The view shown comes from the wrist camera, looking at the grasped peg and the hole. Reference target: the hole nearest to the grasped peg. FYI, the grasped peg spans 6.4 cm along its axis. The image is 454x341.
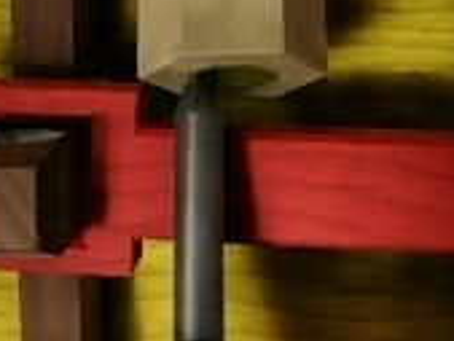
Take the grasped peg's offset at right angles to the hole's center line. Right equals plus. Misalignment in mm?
-5.1 mm
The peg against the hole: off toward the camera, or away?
away
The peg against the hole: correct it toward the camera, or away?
toward the camera
